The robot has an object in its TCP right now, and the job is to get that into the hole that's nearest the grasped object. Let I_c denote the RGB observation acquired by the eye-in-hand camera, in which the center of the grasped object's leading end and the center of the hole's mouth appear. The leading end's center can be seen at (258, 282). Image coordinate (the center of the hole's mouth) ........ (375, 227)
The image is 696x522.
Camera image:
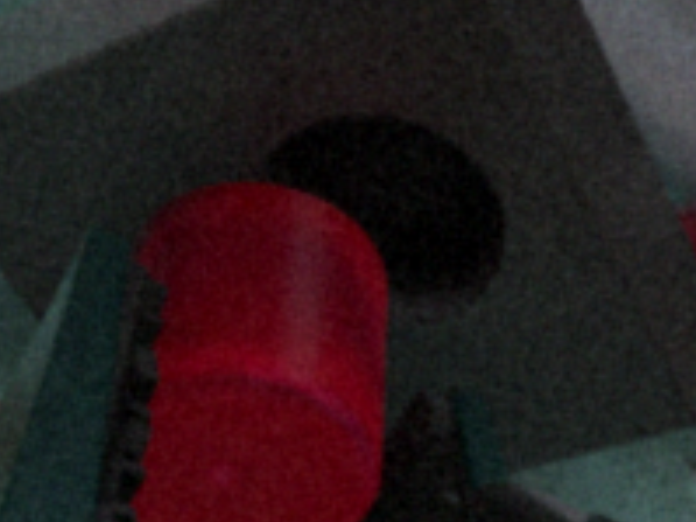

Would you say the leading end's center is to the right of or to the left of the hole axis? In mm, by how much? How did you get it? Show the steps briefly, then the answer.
Leading end at (258, 282), hole at (375, 227)
Gap along the axis ≈ 15.7 mm
Pushed straight in, it lands at (291, 205)
Its miss has a component of 86.0 px to the left
Scale that way ≈ 8.45 px/mm
Offset = 86.0 / 8.45 = 10.2 mm
Final answer: 10.2 mm left

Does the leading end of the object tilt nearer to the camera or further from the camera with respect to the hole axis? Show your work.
If it were straight, the object would be seen about 39° from end-on
It's seen about 42° from end-on
Its back end leans 42 - 39 = 3° further from the camera, so its leading end points nearer to the camera
Final answer: Nearer

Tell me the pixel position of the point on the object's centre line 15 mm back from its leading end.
(243, 377)

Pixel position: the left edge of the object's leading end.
(131, 247)

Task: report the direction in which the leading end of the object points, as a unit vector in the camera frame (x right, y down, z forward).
[0.05, -0.73, 0.68]

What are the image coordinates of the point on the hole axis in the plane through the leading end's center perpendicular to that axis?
(348, 304)
